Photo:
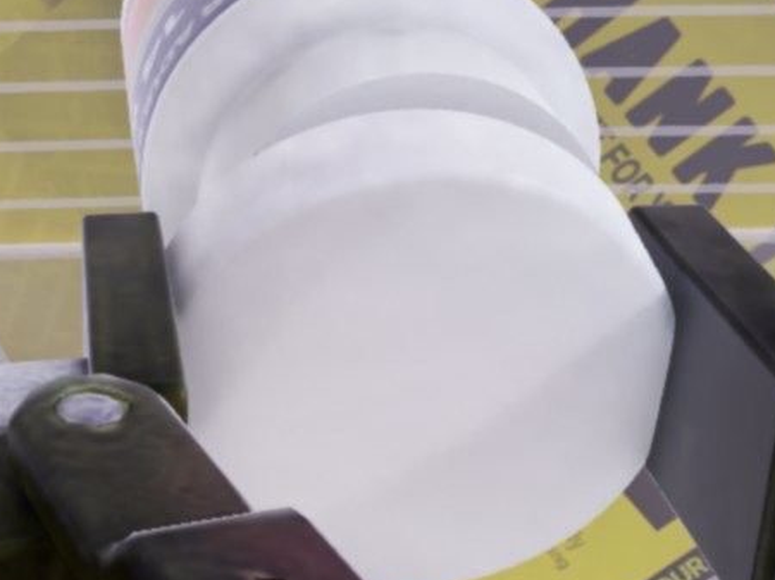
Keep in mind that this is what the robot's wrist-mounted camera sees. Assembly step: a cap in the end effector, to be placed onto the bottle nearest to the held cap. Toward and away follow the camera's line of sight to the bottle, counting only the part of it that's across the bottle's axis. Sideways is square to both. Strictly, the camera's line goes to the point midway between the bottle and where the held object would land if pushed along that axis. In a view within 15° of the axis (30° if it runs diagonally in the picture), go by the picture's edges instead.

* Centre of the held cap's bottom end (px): [392, 329]
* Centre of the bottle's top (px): [411, 264]
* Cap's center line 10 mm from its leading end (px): [410, 393]
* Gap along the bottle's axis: 16 mm
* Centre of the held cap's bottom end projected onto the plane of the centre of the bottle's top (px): [364, 258]
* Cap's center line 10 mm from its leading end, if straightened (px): [411, 380]
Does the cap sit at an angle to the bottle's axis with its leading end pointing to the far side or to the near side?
Near side
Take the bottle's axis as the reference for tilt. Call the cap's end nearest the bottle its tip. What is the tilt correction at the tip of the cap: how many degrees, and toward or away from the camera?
7° away from the camera
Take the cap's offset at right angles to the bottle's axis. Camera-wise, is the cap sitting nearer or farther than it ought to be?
nearer
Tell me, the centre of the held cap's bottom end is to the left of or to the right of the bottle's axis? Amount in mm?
4 mm left
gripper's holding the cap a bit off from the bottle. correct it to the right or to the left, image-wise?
to the right
